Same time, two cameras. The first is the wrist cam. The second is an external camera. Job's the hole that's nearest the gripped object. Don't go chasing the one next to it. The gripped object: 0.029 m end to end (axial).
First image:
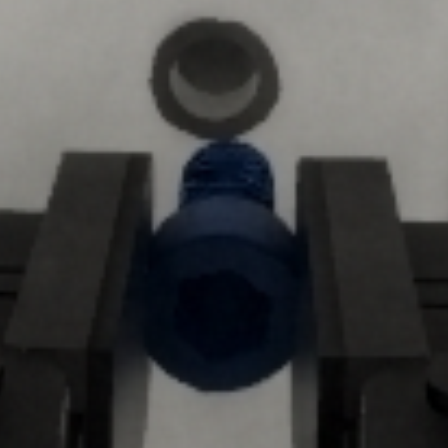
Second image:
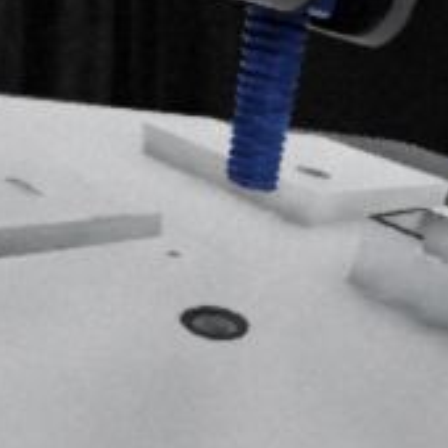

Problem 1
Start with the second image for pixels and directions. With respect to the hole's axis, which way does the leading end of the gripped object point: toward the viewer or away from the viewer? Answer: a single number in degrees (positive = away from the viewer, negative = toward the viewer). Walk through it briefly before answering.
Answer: If it were straight, the gripped object would be seen about 78° from end-on
It's seen about 77° from end-on
Its rear end leans 78 - 77 = 1° toward the viewer, so its leading end points away from the viewer
Final answer: +1

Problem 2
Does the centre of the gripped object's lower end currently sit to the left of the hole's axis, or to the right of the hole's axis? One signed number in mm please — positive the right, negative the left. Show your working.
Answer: Leading end at (251, 182), hole at (215, 322)
Gap along the axis ≈ 24.8 mm
Pushed straight in, it lands at (229, 324)
Its miss has a component of 14.5 px to the right
Scale that way ≈ 5.35 px/mm
Offset = 14.5 / 5.35 = 2.7 mm
Final answer: +2.7
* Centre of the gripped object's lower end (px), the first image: (227, 181)
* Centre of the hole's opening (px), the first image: (214, 80)
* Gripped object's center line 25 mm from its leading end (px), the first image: (221, 296)
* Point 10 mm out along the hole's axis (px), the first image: (211, 109)
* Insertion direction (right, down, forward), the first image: [0.00, -0.17, 0.99]
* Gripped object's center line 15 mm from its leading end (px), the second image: (271, 57)
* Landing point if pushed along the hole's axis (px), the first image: (231, 100)

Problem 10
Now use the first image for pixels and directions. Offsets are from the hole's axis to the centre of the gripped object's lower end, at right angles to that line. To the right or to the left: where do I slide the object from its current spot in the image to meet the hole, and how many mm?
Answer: To the left, 1.9 mm
